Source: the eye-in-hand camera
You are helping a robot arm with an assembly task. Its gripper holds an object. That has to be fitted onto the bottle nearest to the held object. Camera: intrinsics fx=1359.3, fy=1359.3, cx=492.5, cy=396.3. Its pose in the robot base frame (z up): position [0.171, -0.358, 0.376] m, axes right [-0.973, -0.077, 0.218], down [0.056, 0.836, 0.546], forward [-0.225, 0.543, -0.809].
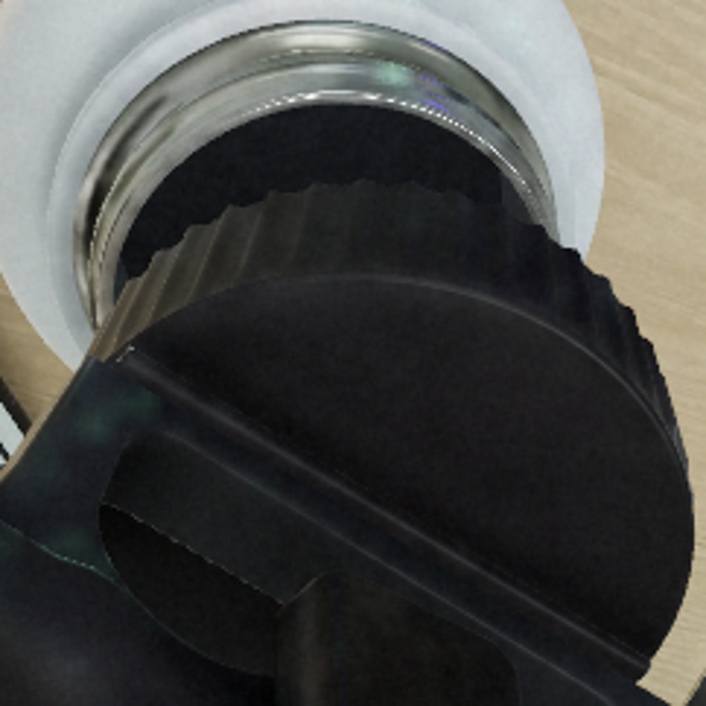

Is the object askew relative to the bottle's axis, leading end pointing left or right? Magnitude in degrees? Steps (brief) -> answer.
Leading end at [377, 446]
20 mm back along its center line: [369, 559]
If it were straight, that would be at [406, 557]
The difference has a component of 35.9 px left
At about 9.71 px/mm, that's 35.9 / 9.71 = 3.7 mm
Its back end leans asin(3.7 / 20) = 11° that way, so its leading end points right
=> 11° right
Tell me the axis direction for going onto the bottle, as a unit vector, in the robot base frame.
[0.00, 0.00, -1.00]
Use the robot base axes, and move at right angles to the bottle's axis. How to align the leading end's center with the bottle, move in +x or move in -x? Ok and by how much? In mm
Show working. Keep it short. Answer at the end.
Move right ≈ -0.5 mm, along [-0.97, -0.23, 0.00]
Move away from the camera ≈ -7.6 mm, along [-0.23, 0.97, 0.00]
x: -0.5 × -0.97 + -7.6 × -0.23 = 2.2 mm
=> 2.2 mm +x
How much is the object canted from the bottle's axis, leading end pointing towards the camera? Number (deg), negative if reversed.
-2
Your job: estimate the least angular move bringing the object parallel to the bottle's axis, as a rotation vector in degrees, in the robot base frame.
[0, -11, 0]
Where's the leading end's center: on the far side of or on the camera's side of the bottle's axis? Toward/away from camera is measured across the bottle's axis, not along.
far side
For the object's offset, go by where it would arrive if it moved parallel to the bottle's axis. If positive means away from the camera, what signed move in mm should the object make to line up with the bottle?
-7.6 mm
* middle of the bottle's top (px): [338, 310]
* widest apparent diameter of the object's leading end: 590 px
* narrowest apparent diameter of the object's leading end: 480 px
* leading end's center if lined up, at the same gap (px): [359, 395]
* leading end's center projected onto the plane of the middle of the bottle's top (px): [355, 360]
